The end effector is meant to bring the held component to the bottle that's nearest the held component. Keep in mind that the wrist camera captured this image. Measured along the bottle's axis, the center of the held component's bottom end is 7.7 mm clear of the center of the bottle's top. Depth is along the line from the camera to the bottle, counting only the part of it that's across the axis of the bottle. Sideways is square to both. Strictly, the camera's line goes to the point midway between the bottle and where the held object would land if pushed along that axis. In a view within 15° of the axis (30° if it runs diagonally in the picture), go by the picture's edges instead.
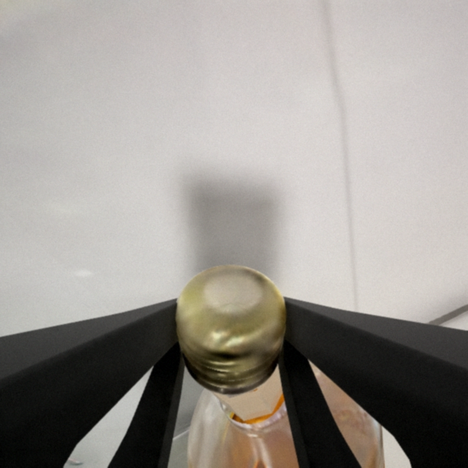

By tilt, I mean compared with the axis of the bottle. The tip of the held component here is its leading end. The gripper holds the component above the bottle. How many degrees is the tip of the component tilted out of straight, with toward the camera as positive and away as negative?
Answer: -11.7°

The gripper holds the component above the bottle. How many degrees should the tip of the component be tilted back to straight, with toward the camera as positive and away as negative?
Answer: +11.7°

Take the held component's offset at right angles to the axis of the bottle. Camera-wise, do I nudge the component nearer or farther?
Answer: nearer

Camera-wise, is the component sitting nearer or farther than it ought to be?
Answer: farther

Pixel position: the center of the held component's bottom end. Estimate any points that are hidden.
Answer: [231, 341]

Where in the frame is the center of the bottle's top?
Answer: [238, 361]

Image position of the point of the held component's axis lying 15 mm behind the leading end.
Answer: [232, 312]

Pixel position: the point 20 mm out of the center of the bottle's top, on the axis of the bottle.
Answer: [214, 326]

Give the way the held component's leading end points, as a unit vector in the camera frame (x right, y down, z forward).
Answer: [-0.03, 0.76, 0.65]

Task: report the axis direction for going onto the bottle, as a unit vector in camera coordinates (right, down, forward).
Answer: [0.31, 0.73, 0.60]

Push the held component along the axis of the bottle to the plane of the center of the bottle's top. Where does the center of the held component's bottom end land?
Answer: [239, 353]
